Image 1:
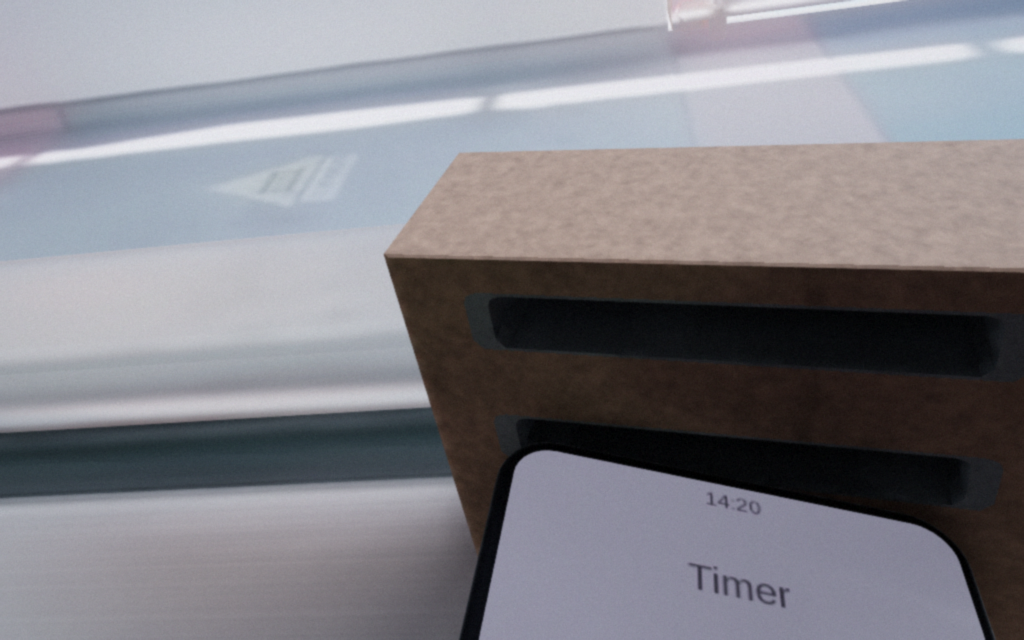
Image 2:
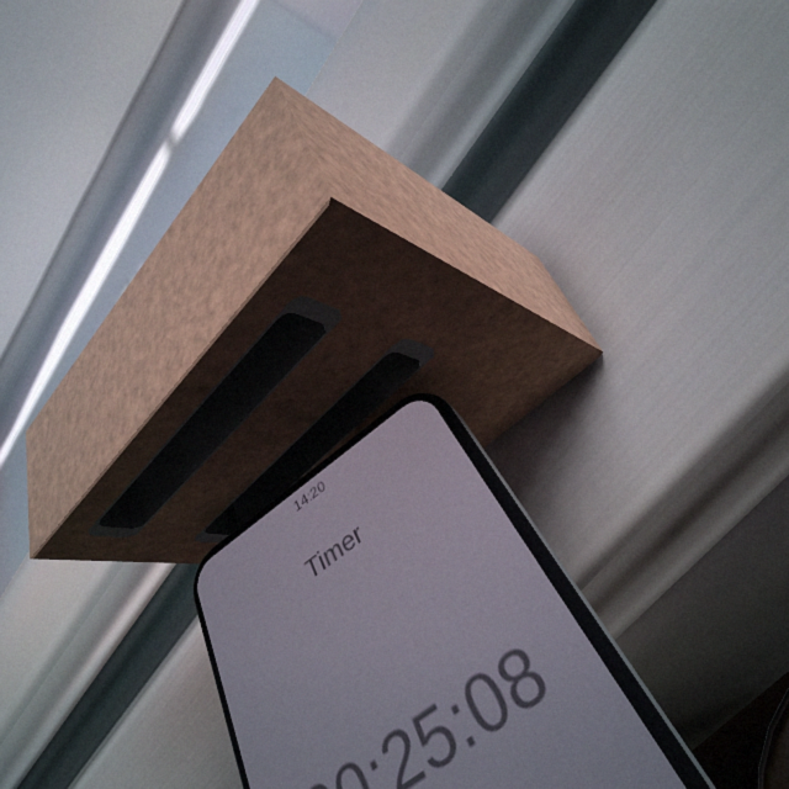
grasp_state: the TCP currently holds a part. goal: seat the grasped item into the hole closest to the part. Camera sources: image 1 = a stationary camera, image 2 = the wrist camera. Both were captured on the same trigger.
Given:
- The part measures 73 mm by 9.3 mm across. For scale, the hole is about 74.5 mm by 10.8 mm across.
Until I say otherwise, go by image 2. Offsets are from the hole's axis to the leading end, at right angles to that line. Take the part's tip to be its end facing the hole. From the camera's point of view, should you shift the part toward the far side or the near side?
The far side
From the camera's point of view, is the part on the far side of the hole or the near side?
The near side
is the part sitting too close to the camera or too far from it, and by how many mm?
too close to the camera, 0.8 mm
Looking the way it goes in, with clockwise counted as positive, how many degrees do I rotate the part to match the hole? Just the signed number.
-17
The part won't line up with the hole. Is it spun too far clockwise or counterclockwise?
It's spun 17° too far clockwise.
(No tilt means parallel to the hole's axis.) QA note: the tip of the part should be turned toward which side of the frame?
Right
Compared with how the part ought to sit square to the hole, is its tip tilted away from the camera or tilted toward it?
Away from the camera
